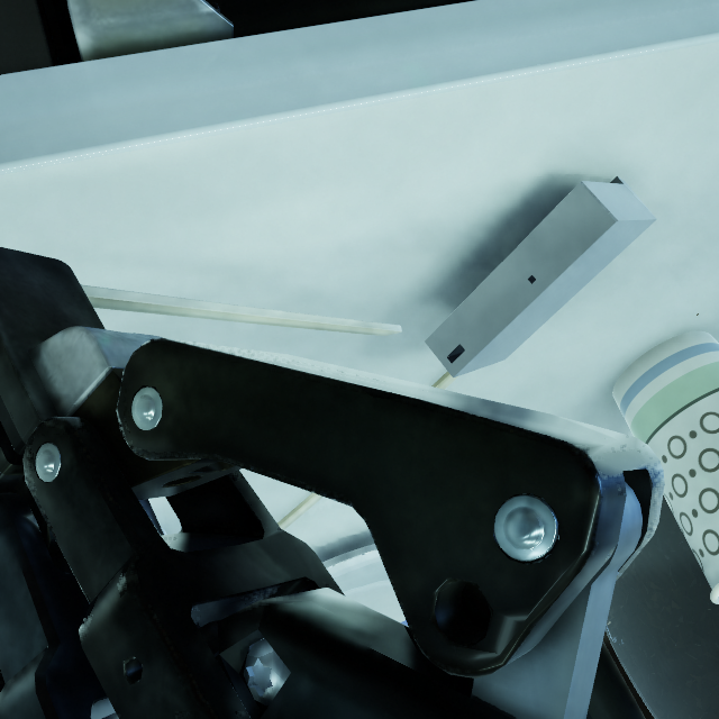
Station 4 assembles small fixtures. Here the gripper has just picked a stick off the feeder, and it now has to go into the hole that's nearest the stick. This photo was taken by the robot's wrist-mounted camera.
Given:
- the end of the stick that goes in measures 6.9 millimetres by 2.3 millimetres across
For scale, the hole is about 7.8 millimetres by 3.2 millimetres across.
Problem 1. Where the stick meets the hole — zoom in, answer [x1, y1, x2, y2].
[340, 220, 500, 380]
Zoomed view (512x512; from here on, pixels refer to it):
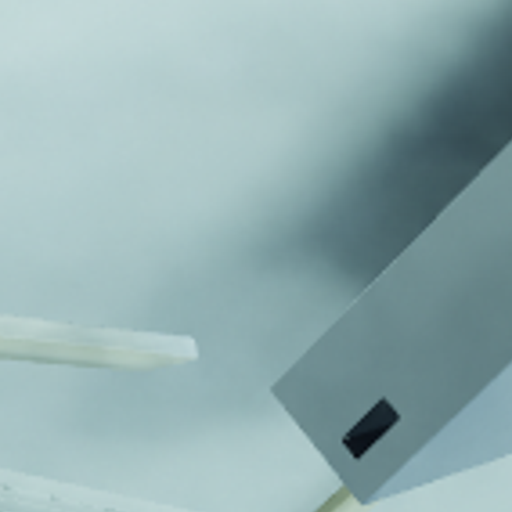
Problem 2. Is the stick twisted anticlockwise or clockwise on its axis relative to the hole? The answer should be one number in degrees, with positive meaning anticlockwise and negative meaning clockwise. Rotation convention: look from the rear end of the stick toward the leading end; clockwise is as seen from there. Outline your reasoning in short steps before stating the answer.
Across its leading end, its midline runs from [166, 343] to [170, 365]
Matched to the hole, that would run from [161, 346] to [174, 363]
So it's rolled about 27° clockwise
=> -27
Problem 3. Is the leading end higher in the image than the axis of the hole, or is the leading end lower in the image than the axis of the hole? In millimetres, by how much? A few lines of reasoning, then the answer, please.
Leading end at [168, 354], hole at [370, 428]
Gap along the axis ≈ 40.2 mm
Pushed straight in, it lands at [359, 311]
Its miss has a component of 115.8 px toward the top of the picture
Scale that way ≈ 8.83 px/mm
Offset = 115.8 / 8.83 = 13.1 mm
=> 13.1 mm higher
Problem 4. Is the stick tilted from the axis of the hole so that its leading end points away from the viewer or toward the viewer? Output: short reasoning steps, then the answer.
Leading end at [168, 354]
20 mm back along its center line: [70, 343]
If it were straight, that would be at [54, 380]
The difference has a component of 22.7 px toward the viewer
At about 8.63 px/mm, that's 22.7 / 8.63 = 2.6 mm
Its rear end leans asin(2.6 / 20) = 7° that way, so its leading end points away from the viewer
=> away
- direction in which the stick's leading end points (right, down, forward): [0.50, 0.02, 0.87]
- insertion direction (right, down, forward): [0.57, -0.15, 0.81]
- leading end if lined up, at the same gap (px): [181, 485]
